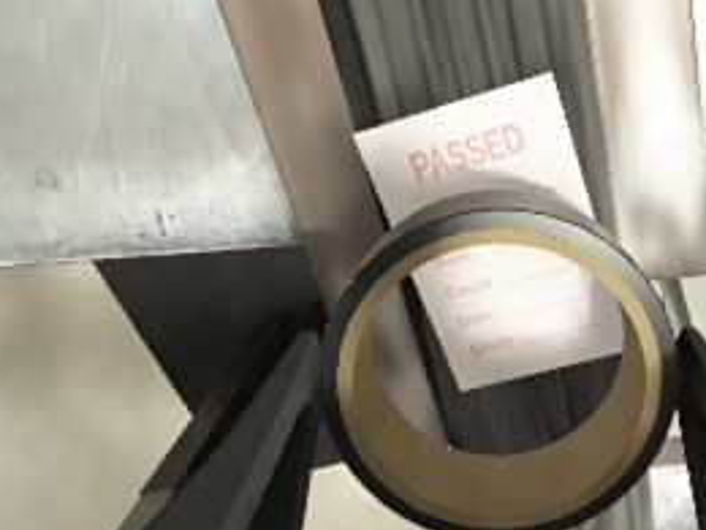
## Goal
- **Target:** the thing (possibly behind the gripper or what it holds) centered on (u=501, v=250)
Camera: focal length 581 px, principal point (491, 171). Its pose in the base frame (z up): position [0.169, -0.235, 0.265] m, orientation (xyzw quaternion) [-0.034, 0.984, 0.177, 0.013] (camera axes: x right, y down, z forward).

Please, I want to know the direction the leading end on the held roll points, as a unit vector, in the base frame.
[0.04, 0.19, -0.98]
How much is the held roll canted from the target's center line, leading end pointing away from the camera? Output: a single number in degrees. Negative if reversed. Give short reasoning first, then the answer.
Leading end at (497, 341)
20 mm back along its center line: (499, 380)
If it were straight, that would be at (495, 394)
The difference has a component of 12.8 px toward the camera
At about 3.43 px/mm, that's 12.8 / 3.43 = 3.7 mm
Its back end leans asin(3.7 / 20) = 11° that way, so its leading end points away from the camera
Answer: +11
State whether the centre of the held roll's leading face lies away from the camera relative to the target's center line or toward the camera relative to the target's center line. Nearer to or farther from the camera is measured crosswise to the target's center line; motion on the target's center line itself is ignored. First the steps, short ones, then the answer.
Leading end at (497, 341), target at (501, 250)
Gap along the axis ≈ 18.7 mm
Pushed straight on, it lands at (499, 302)
Its miss has a component of 52.8 px away from the camera
Scale that way ≈ 2.98 px/mm
Offset = 52.8 / 2.98 = 17.7 mm
Answer: Away
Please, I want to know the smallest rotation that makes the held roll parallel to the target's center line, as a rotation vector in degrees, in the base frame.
[-11, 2, 0]
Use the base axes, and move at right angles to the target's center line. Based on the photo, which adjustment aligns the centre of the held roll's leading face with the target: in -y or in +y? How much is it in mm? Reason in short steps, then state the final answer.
Move right ≈ -0.1 mm, along [-1.00, -0.03, 0.00]
Move away from the camera ≈ -17.7 mm, along [-0.03, 1.00, 0.00]
y: -0.1 × -0.03 + -17.7 × 1.0 = -17.7 mm
Answer: 17.7 mm -y
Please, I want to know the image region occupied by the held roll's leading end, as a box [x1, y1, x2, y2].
[341, 188, 653, 481]
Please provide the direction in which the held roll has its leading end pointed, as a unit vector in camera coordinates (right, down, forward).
[-0.01, -0.17, 0.99]
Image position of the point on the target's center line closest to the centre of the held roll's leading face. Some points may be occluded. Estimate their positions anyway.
(499, 284)
